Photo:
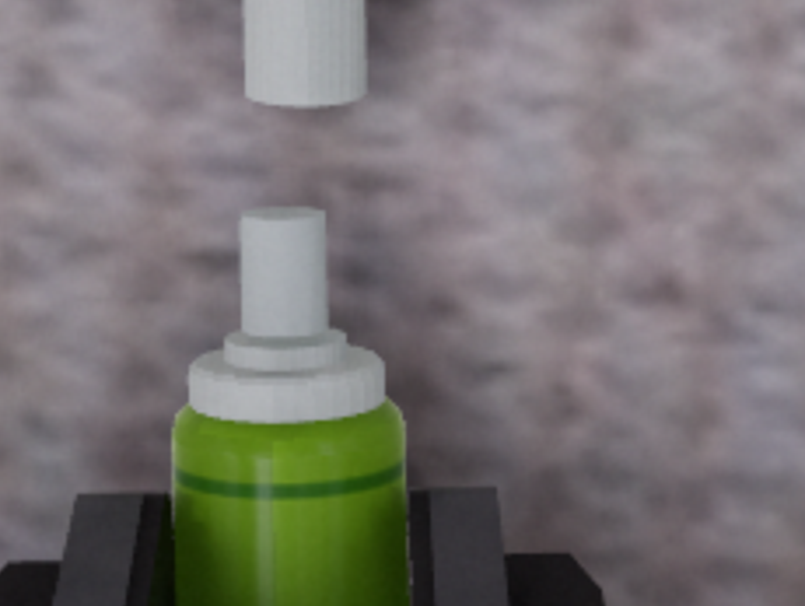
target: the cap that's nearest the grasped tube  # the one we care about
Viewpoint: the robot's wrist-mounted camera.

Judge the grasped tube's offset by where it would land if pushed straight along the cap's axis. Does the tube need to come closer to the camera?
No.
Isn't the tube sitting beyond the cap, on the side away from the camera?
No
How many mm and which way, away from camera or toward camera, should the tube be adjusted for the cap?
5 mm away from the camera.
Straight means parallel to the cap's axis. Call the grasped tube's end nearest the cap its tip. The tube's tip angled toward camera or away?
away
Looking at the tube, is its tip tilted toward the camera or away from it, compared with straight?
away
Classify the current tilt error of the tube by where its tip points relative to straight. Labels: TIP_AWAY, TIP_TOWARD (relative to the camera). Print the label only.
TIP_AWAY
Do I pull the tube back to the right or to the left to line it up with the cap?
right
